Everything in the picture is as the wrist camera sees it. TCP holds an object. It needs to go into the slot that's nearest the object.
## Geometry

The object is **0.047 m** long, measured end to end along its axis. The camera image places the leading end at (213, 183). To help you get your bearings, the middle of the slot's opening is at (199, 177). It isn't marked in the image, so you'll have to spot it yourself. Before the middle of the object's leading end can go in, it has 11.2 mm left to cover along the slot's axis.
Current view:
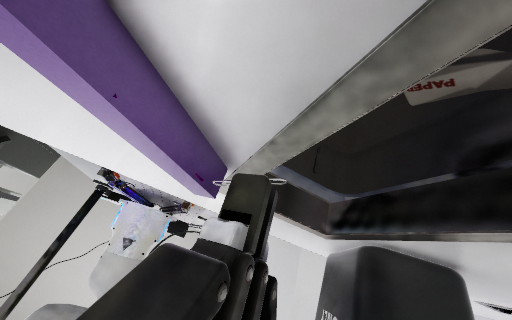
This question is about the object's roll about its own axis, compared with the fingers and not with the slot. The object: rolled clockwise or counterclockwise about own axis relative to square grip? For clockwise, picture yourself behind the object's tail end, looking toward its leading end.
Counterclockwise
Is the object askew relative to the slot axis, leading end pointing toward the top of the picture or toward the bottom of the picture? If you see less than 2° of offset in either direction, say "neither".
Down
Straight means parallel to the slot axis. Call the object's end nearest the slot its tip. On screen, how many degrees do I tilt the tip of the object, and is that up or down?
10.1°, up
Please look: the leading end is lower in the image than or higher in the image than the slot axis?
Lower
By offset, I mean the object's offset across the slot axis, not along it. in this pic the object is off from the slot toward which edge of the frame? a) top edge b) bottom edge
b
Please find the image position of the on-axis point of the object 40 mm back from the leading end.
(274, 182)
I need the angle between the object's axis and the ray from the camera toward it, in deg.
56.5°
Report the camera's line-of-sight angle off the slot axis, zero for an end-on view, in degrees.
53.4°
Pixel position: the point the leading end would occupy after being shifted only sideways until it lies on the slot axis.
(214, 180)
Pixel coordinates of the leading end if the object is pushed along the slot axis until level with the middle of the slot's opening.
(198, 180)
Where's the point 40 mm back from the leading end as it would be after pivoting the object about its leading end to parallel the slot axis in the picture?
(274, 195)
